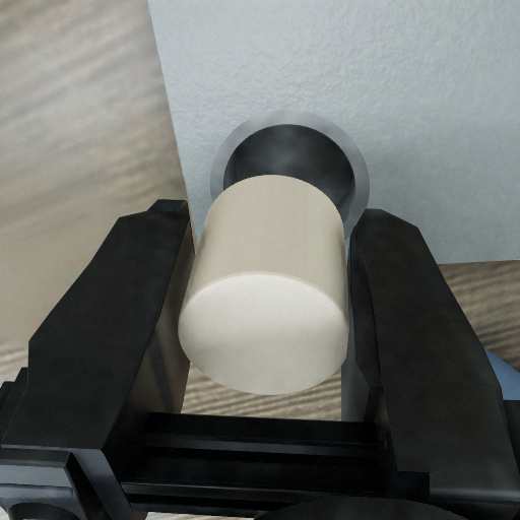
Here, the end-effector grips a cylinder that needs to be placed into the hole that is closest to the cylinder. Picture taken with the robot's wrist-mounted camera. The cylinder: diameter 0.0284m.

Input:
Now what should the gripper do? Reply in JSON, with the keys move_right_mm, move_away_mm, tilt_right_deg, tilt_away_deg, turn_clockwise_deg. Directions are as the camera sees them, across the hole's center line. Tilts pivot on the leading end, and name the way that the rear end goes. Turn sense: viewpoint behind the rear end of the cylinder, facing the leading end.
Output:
{"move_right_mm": 0.8, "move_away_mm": -0.3, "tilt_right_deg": -5, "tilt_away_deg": -9, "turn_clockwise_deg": 0}
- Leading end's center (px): (273, 234)
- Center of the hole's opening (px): (288, 190)
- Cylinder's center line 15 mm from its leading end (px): (269, 281)
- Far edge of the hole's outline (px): (274, 246)
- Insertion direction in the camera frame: [0.13, -0.47, 0.87]
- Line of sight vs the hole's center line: 22°
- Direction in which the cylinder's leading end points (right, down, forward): [0.08, -0.62, 0.78]
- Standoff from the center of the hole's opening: 24.7 mm
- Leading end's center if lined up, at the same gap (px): (277, 233)
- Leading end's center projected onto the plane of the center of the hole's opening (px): (284, 190)
